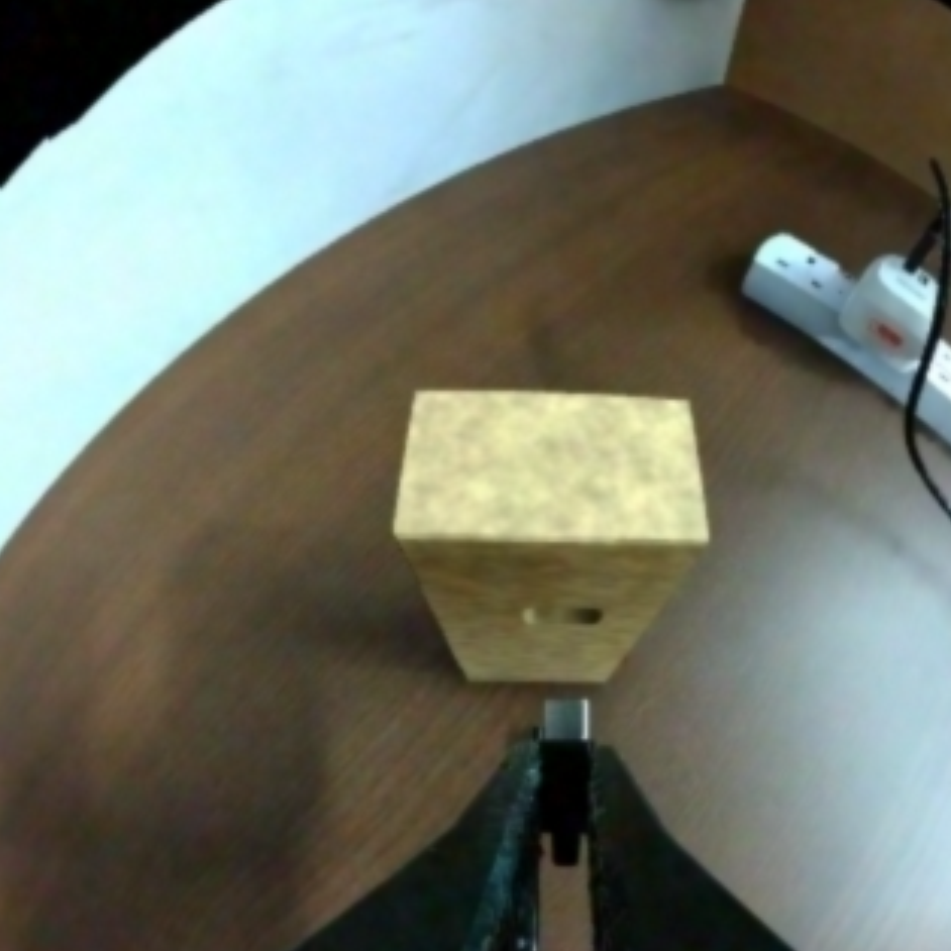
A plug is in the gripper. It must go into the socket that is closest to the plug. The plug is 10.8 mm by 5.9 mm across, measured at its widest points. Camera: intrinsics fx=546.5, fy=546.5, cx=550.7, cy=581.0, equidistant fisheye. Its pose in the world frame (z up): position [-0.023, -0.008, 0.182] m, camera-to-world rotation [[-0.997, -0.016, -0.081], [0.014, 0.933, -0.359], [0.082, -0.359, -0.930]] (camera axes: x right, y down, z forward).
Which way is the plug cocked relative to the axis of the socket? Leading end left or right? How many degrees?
0°
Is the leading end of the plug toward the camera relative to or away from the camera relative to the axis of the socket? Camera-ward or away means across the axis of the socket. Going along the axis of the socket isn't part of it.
toward
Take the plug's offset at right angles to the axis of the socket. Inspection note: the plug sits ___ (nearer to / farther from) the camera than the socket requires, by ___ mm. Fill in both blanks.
Nearer to, 3.5 mm
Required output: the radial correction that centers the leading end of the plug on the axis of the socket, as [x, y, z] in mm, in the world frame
[0.3, 0.0, -3.5]
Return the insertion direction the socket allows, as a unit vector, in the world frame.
[-0.02, -1.00, 0.00]
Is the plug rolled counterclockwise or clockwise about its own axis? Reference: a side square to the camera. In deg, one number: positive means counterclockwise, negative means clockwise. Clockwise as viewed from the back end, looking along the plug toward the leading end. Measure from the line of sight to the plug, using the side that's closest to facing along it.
11
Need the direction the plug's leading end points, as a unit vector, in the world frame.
[-0.01, -1.00, 0.10]
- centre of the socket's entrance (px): [563, 616]
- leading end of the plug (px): [566, 700]
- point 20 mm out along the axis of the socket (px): [563, 715]
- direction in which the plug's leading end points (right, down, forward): [0.01, -0.96, 0.27]
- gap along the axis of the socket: 17.6 mm
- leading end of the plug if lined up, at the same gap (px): [563, 702]
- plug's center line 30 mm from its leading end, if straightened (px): [566, 859]
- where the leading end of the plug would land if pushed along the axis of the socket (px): [566, 611]
